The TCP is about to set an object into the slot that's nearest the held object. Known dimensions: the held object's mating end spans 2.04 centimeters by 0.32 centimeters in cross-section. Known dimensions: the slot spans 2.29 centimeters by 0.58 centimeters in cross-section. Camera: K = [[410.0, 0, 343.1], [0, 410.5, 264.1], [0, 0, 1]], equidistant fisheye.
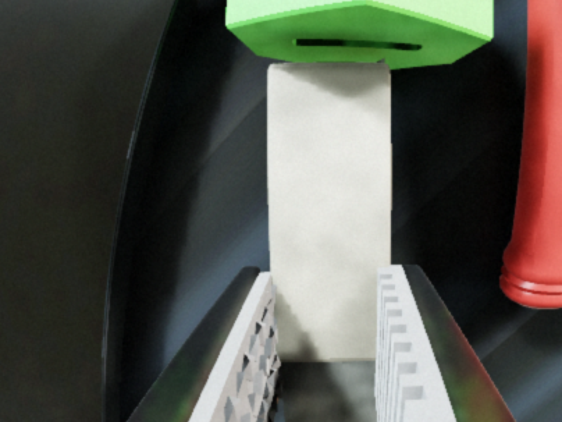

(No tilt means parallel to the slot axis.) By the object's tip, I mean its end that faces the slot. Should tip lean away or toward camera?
toward
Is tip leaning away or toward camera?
away
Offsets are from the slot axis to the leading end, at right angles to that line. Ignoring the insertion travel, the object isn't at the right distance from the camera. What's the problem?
It's too close to the camera.
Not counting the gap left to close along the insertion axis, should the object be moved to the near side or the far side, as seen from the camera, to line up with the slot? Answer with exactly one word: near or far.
far
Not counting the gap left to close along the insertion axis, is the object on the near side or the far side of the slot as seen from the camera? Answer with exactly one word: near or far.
near
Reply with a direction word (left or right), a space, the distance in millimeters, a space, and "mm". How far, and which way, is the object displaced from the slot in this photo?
left 4.3 mm
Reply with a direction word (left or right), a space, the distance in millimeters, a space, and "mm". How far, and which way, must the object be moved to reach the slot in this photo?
right 4.3 mm
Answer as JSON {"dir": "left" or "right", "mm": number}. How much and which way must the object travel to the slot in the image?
{"dir": "right", "mm": 4.3}
